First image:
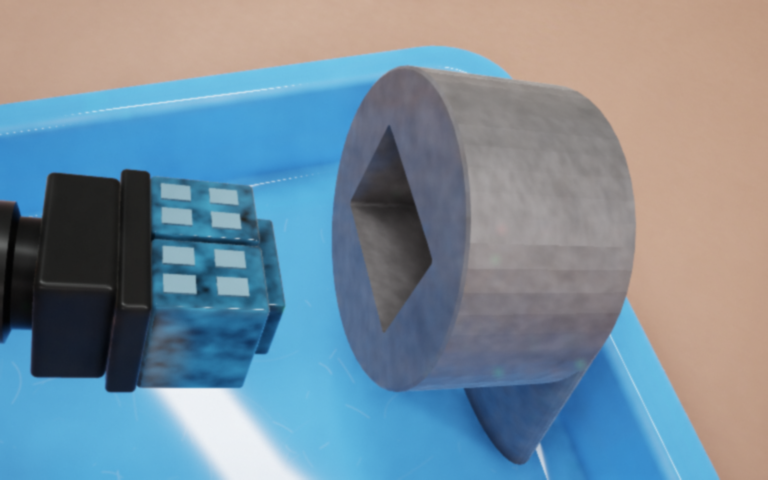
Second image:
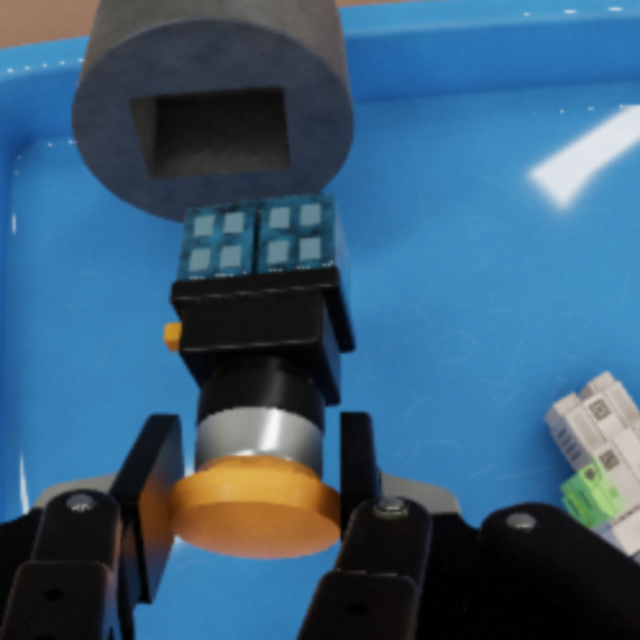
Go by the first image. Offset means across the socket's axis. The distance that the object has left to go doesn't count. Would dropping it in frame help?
No
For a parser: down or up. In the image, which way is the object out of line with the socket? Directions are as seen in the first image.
down
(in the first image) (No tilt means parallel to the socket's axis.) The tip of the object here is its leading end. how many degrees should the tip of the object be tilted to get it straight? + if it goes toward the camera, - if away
-2°
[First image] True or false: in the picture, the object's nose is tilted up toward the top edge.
False
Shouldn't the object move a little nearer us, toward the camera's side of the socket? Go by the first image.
No
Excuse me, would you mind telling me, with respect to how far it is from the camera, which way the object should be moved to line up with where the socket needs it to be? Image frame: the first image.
Farther from the camera
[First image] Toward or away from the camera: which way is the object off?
Toward the camera
